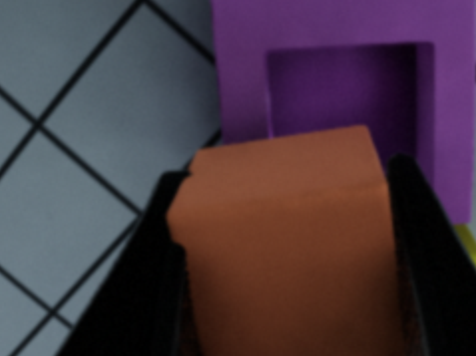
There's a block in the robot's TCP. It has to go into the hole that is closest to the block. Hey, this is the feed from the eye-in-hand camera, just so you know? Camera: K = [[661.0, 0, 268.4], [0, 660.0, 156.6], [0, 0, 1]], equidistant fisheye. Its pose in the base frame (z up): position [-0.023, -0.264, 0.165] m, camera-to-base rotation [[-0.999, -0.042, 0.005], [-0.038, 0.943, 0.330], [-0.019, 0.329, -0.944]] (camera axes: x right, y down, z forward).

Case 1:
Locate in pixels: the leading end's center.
(293, 213)
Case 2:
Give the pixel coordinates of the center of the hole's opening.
(352, 126)
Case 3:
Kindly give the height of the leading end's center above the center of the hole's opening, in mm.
11
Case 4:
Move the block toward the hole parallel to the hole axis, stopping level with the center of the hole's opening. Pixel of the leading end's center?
(292, 193)
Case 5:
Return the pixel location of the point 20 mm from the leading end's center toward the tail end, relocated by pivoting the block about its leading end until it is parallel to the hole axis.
(295, 258)
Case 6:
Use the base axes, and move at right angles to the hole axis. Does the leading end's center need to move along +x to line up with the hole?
no
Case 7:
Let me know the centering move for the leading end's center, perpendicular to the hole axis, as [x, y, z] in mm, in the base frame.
[-12.0, -16.1, 0.0]
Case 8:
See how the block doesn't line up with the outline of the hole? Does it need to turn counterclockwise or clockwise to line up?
clockwise
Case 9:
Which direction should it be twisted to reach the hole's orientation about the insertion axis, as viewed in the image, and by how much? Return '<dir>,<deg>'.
clockwise,6
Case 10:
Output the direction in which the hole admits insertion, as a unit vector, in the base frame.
[0.00, 0.00, -1.00]
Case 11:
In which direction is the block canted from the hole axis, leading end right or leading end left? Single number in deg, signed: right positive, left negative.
1
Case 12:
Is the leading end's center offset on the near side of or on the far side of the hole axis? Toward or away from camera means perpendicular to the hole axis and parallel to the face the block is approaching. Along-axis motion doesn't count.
far side
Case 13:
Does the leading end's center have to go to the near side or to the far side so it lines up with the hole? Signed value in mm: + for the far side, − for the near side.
-13
